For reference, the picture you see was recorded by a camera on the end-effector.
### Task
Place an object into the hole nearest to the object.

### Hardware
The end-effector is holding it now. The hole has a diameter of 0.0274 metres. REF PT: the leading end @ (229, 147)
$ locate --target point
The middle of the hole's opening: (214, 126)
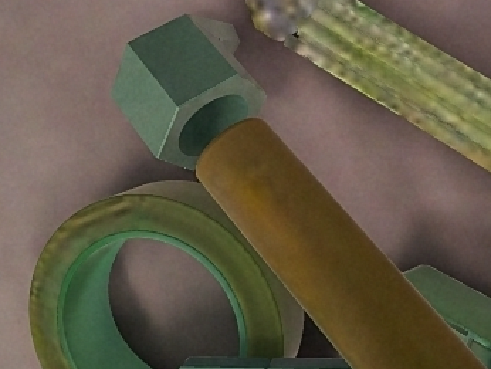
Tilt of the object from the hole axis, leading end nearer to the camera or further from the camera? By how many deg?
5.2° nearer
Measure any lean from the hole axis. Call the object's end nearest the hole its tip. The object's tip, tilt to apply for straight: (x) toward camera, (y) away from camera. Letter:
y
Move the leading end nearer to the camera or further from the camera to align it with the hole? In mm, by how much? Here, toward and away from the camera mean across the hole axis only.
12 mm further
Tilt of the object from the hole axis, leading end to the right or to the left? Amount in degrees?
1.5° left
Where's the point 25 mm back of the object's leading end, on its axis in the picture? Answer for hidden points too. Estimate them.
(281, 207)
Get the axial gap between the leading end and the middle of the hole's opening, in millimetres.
16
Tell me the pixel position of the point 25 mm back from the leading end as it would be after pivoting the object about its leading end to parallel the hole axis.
(277, 207)
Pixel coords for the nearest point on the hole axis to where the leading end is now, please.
(241, 160)
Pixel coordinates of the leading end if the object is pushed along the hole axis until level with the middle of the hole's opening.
(201, 111)
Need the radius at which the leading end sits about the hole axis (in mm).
12
